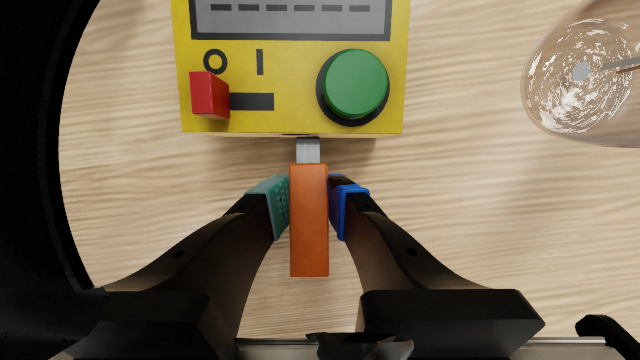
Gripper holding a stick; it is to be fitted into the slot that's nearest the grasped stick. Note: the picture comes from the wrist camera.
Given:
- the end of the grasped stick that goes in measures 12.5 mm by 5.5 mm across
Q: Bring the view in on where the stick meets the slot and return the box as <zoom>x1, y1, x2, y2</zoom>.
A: <zoom>260, 120, 390, 250</zoom>
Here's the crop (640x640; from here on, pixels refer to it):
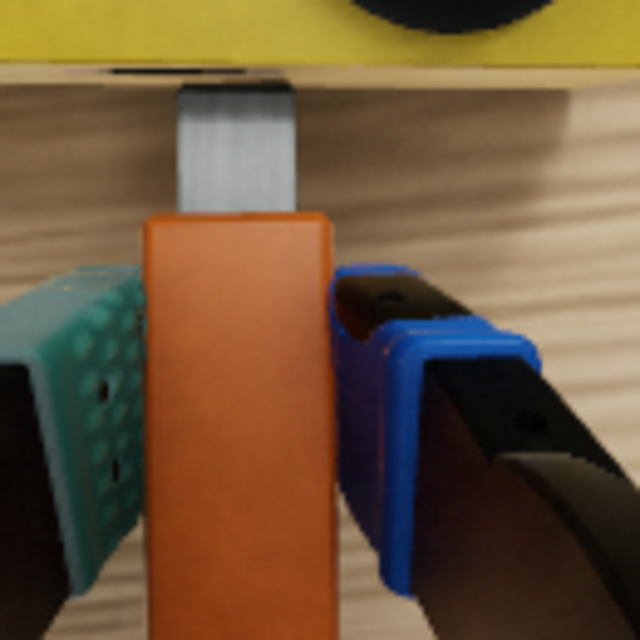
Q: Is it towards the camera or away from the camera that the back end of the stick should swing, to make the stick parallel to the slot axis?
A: Away
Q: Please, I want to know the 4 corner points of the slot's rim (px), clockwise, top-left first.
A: (99, 69), (239, 70), (242, 74), (112, 73)
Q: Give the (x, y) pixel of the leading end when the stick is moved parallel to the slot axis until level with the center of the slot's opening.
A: (237, 71)
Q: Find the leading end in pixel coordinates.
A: (237, 84)
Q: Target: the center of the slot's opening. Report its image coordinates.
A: (173, 72)
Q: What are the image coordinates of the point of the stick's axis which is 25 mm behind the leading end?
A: (240, 318)
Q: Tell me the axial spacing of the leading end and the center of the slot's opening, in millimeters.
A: 1
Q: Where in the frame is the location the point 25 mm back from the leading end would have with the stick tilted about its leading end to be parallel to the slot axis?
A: (237, 315)
